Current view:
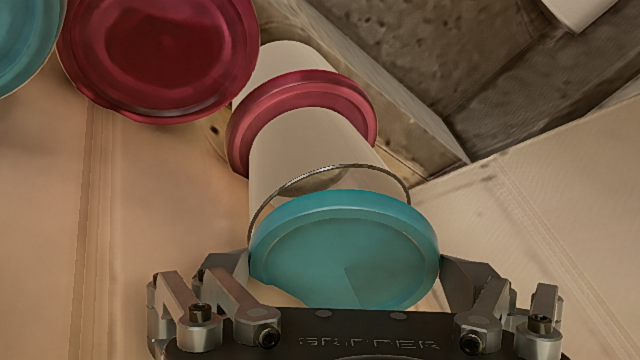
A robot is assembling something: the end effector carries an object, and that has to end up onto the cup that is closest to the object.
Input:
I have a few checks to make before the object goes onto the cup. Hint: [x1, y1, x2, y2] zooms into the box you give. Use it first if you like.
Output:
[180, 0, 540, 360]
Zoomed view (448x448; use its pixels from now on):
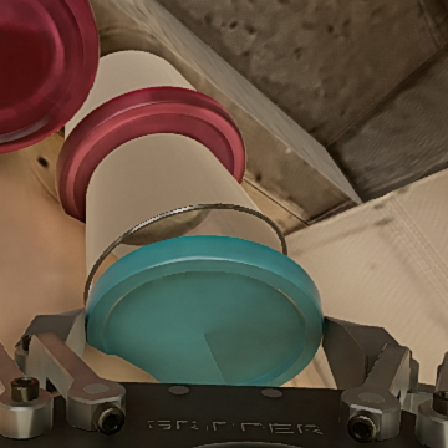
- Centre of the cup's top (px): (189, 284)
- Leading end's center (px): (203, 319)
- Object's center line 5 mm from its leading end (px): (203, 331)
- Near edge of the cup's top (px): (163, 215)
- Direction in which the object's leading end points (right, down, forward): [0.01, -0.68, 0.73]
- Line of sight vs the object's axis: 51°
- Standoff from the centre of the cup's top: 16.0 mm
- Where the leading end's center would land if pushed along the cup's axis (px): (190, 284)
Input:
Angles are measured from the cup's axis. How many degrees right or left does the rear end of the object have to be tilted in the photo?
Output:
15° right.
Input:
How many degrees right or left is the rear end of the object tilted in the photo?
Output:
15° left.
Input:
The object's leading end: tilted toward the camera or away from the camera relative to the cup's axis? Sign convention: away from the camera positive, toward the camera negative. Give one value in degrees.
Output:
6
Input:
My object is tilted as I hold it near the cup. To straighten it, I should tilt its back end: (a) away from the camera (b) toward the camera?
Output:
a
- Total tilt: 16°
